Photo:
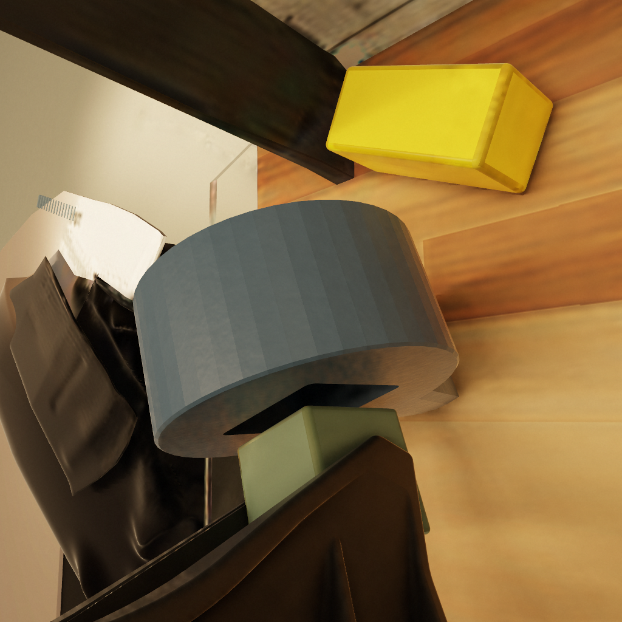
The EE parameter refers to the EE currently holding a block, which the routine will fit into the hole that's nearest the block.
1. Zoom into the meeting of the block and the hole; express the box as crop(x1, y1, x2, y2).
crop(170, 260, 530, 620)
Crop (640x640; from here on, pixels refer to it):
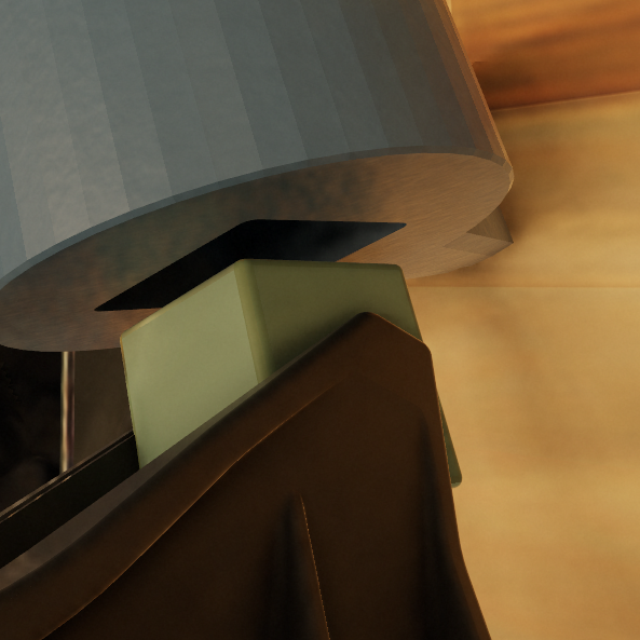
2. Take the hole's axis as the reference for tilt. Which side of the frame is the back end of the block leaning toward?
Left
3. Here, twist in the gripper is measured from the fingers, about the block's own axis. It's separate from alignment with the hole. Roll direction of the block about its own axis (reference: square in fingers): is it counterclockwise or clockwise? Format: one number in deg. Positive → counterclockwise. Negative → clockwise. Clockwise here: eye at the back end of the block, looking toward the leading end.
4
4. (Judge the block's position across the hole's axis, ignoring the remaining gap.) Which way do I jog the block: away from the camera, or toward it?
toward
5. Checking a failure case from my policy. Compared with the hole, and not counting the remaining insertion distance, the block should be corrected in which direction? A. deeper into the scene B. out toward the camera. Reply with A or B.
B
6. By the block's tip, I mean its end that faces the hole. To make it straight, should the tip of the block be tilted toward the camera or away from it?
The tip should be tilted 3° toward the camera.
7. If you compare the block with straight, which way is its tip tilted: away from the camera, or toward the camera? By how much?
Away from the camera, 3 degrees
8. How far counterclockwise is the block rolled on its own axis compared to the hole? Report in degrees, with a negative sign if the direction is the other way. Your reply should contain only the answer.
5
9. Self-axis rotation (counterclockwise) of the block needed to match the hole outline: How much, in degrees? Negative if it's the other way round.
-5
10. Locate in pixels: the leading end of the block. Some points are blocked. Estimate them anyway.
[258, 297]
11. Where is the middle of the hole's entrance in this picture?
[252, 267]
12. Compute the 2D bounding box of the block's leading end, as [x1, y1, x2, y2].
[113, 255, 405, 333]
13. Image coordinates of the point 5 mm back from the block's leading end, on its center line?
[266, 332]
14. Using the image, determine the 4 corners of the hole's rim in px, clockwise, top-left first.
[87, 312], [248, 219], [412, 222], [255, 302]
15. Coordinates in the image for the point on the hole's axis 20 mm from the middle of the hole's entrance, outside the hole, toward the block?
[291, 412]
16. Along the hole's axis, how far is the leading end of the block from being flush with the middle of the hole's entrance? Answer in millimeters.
3.9 mm
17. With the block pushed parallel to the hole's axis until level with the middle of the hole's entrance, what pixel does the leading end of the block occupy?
[251, 270]
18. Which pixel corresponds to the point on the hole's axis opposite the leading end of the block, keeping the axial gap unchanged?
[259, 294]
